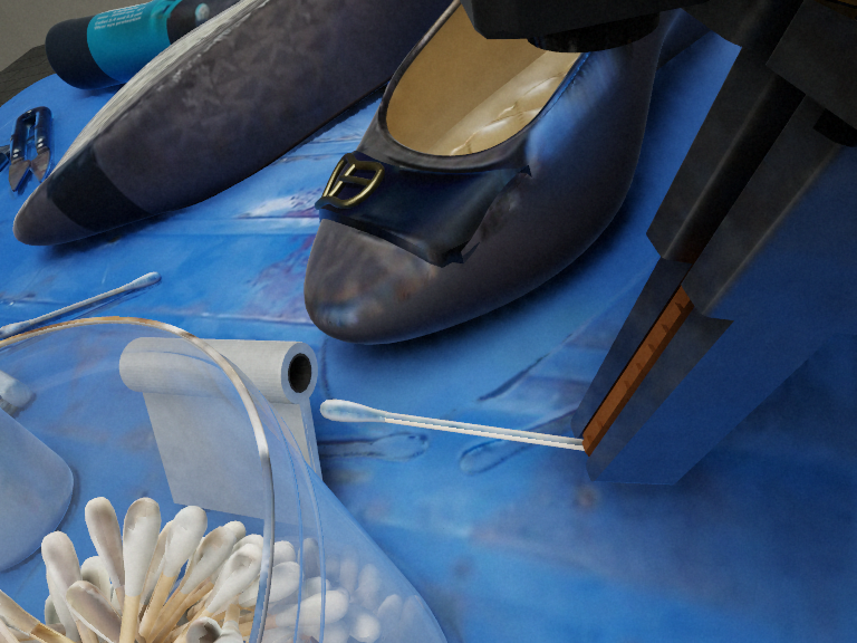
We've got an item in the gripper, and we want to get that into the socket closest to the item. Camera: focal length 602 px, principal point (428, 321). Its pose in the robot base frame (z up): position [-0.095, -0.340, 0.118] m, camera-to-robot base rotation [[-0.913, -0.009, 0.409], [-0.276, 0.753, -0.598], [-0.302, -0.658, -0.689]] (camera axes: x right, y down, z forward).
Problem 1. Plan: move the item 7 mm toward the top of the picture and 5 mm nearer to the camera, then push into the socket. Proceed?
Not yet. Swing the item's tail end 3.2° toward the top of the picture and 7.2° nearer to the camera, pivoting on its leading end. Then make that move, and slide it straight in.
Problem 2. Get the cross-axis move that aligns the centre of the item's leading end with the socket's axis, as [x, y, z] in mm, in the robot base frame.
[0.0, -3.1, 8.2]
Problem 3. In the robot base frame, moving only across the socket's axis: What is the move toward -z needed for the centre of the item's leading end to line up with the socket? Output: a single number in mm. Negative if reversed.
-8
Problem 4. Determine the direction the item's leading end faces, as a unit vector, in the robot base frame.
[0.99, 0.02, 0.13]
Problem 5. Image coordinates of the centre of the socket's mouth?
(300, 373)
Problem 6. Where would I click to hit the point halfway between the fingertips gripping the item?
(621, 450)
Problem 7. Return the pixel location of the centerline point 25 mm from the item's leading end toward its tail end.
(432, 423)
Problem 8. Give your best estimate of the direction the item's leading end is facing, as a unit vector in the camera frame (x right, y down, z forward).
[-0.95, -0.08, 0.30]
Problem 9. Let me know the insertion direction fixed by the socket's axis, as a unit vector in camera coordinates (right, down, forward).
[-0.91, -0.01, 0.41]
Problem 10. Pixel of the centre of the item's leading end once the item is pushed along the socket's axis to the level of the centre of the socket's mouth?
(311, 407)
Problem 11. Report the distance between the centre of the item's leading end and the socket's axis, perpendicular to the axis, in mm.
9
